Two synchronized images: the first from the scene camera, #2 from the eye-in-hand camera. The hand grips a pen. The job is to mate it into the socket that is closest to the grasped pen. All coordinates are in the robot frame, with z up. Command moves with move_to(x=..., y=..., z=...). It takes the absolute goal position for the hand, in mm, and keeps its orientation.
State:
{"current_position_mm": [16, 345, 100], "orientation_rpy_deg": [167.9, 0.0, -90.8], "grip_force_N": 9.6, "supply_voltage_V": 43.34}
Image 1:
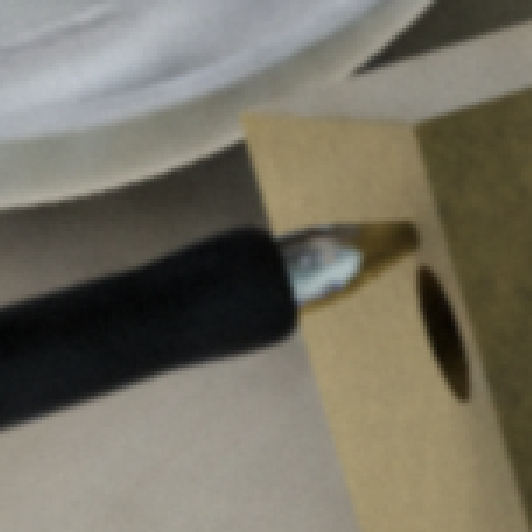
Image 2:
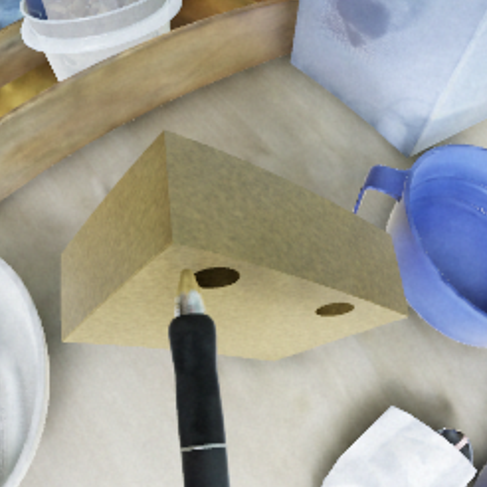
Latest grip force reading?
9.6 N
